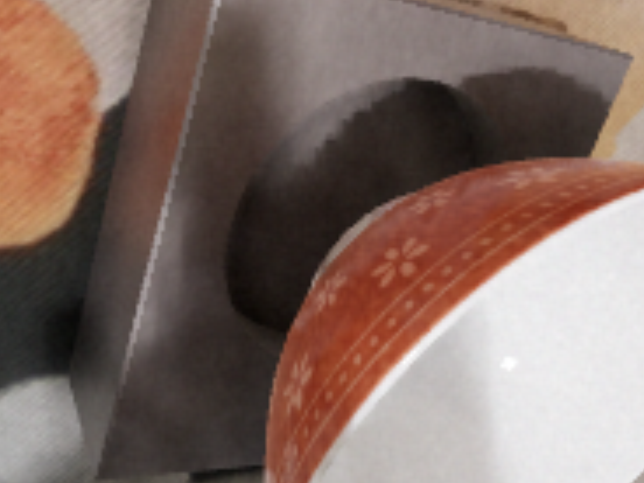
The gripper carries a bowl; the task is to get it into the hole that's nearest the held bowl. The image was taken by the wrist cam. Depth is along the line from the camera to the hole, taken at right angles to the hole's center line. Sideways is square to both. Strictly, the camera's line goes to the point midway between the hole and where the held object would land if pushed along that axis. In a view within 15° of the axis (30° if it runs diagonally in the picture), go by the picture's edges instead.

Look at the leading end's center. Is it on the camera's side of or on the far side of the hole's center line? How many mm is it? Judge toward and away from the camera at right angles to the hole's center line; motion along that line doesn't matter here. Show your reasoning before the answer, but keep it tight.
Leading end at [392, 274], hole at [377, 233]
Gap along the axis ≈ 4.6 mm
Pushed straight in, it lands at [381, 264]
Its miss has a component of 24.0 px away from the camera
Scale that way ≈ 3.15 px/mm
Offset = 24.0 / 3.15 = 7.6 mm
Final answer: 7.6 mm to the far side
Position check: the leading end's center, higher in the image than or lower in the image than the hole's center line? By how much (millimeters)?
4.4 mm lower
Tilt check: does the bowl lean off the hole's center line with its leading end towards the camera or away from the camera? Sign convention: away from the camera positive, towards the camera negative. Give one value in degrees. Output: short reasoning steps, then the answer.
If it were straight, the bowl would be seen about 46° from end-on
It's seen about 56° from end-on
Its tail end leans 56 - 46 = 10° away from the camera, so its leading end points towards the camera
Final answer: -10
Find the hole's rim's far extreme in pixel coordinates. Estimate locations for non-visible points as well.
[454, 307]
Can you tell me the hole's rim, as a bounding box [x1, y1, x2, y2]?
[225, 78, 509, 367]
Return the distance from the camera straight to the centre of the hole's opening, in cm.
17.1 cm
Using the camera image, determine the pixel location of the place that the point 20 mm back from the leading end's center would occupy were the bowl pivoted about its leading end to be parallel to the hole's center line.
[443, 324]
